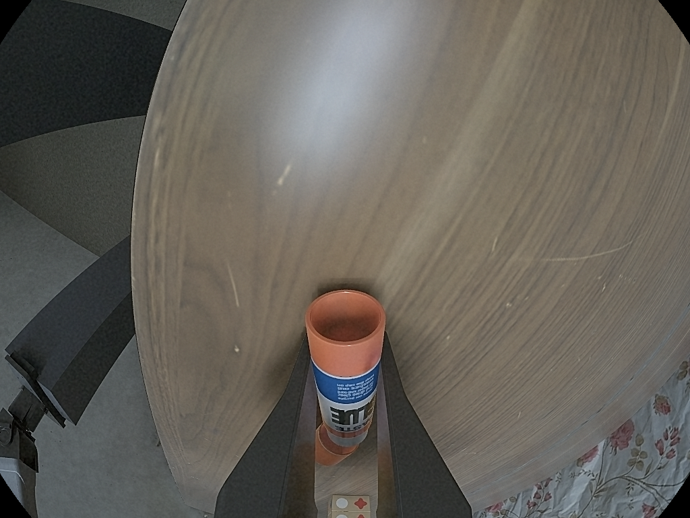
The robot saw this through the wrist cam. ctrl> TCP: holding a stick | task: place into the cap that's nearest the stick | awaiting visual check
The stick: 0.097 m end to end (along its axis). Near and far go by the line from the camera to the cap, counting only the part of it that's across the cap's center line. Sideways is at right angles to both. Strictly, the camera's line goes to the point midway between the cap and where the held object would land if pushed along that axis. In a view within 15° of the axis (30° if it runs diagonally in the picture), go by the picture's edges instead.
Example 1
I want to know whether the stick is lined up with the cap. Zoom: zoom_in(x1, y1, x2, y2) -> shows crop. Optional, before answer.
zoom_in(260, 298, 480, 518)
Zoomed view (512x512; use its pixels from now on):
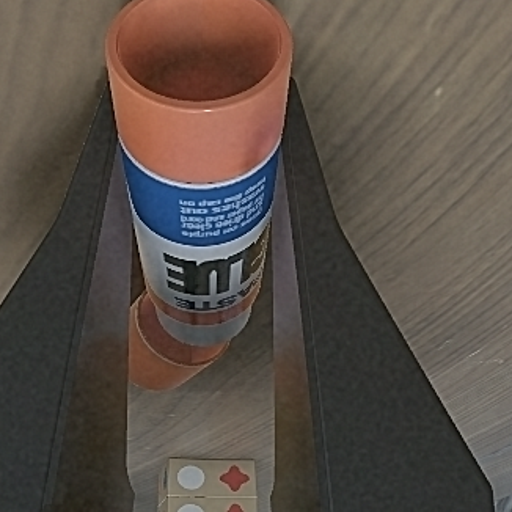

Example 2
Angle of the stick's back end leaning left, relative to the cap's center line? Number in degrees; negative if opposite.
16

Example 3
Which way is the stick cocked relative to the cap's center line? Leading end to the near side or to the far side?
Far side
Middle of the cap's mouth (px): (185, 320)
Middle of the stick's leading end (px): (203, 304)
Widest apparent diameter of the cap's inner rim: 93 px
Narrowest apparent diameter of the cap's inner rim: 76 px
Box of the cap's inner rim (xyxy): [140, 279, 228, 362]
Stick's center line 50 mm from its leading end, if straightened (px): (304, 201)
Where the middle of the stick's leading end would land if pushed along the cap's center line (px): (185, 321)
